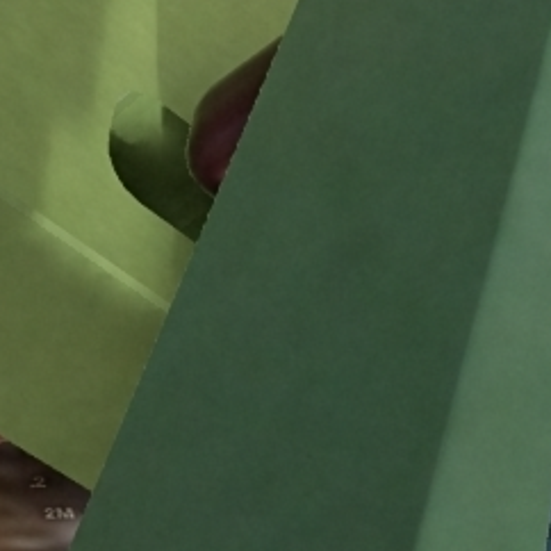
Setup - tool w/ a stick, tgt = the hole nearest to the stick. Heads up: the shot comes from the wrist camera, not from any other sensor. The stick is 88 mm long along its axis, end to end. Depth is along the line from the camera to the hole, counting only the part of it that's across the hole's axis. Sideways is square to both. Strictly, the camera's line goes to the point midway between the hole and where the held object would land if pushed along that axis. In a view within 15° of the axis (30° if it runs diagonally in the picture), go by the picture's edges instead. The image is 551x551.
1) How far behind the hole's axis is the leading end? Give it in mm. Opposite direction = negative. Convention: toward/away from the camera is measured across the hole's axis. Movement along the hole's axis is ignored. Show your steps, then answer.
Leading end at (231, 183), hole at (183, 175)
Gap along the axis ≈ 0.6 mm
Pushed straight in, it lands at (225, 187)
Its miss has a component of 25.6 px away from the viewer
Scale that way ≈ 7.27 px/mm
Offset = 25.6 / 7.27 = 3.5 mm
Final answer: 3.5

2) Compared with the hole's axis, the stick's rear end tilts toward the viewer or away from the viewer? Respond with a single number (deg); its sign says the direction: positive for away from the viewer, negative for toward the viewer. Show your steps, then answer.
If it were straight, the stick would be seen about 58° from end-on
It's seen about 56° from end-on
Its rear end leans 58 - 56 = 2° toward the viewer, so its leading end points away from the viewer
Final answer: -2

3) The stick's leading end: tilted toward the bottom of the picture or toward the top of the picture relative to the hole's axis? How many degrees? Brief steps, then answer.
Leading end at (231, 183)
10 mm back along its center line: (325, 119)
If it were straight, that would be at (323, 113)
The difference has a component of 5.7 px toward the bottom of the picture
At about 13.65 px/mm, that's 5.7 / 13.65 = 0.4 mm
Its rear end leans asin(0.4 / 10) = 2° that way, so its leading end points toward the top of the picture
Final answer: Up, 2 degrees

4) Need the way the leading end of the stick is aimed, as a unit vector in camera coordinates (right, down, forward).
[-0.73, 0.49, 0.48]

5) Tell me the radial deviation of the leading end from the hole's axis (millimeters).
4.4 mm
